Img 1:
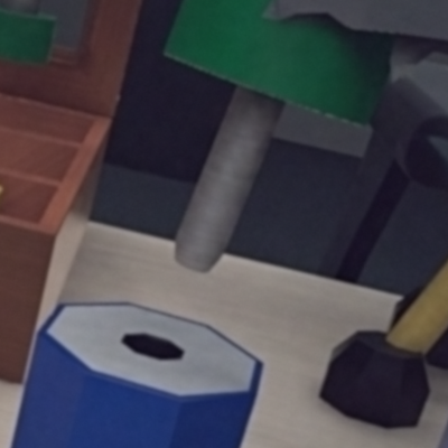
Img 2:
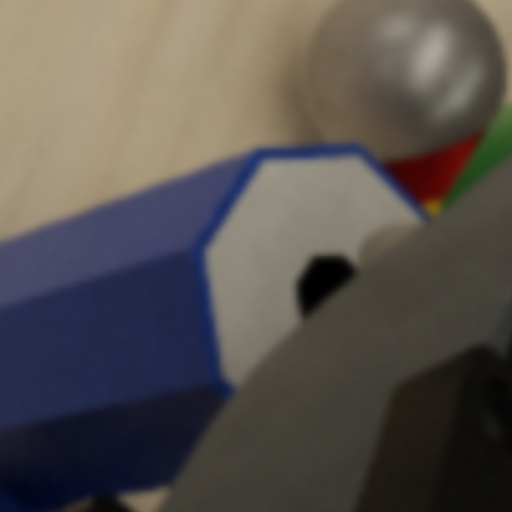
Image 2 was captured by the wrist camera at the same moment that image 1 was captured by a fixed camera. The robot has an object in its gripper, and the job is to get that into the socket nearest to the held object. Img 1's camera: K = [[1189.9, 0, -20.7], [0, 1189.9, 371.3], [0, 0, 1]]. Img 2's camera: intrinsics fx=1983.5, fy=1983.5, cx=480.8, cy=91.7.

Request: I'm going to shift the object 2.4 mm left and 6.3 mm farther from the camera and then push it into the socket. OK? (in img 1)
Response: Not yet. Swing the object's rear end 6.7 degrees left and 6.2 degrees closer to the camera, pivoting on its leading end. Then make that move, and guide it straight in.
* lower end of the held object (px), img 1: (190,266)
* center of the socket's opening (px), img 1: (152,346)
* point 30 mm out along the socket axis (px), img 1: (201,169)
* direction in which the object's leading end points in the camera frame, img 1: [-0.32, 0.89, 0.32]
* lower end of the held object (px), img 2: (376,259)
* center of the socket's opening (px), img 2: (334,300)
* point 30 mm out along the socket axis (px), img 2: (507,256)
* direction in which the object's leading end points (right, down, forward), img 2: [-0.67, 0.07, 0.74]
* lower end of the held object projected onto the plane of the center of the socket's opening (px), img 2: (286,283)
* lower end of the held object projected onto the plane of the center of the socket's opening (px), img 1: (163,364)
